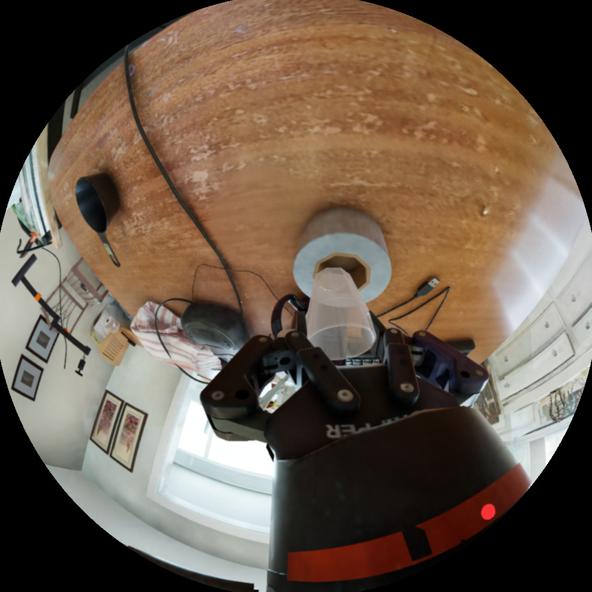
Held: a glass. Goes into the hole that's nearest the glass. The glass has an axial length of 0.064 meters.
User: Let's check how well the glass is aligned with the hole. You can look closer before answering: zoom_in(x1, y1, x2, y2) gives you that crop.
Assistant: zoom_in(260, 230, 400, 370)
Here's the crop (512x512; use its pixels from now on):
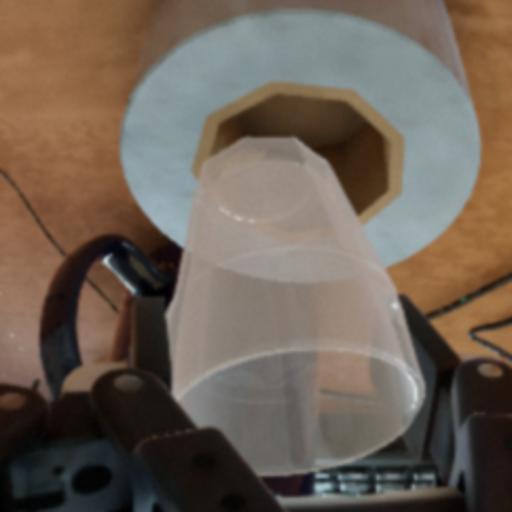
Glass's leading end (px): [262, 186]
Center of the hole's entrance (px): [299, 168]
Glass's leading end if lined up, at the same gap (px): [299, 192]
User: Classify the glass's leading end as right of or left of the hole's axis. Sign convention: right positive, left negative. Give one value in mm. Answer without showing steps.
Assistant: -9
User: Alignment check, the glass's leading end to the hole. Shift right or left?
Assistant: Right
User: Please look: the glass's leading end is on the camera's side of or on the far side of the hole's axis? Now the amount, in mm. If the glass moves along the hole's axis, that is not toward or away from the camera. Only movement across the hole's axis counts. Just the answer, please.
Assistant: 2 mm to the camera's side
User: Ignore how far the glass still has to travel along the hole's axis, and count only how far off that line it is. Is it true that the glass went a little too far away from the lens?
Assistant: No
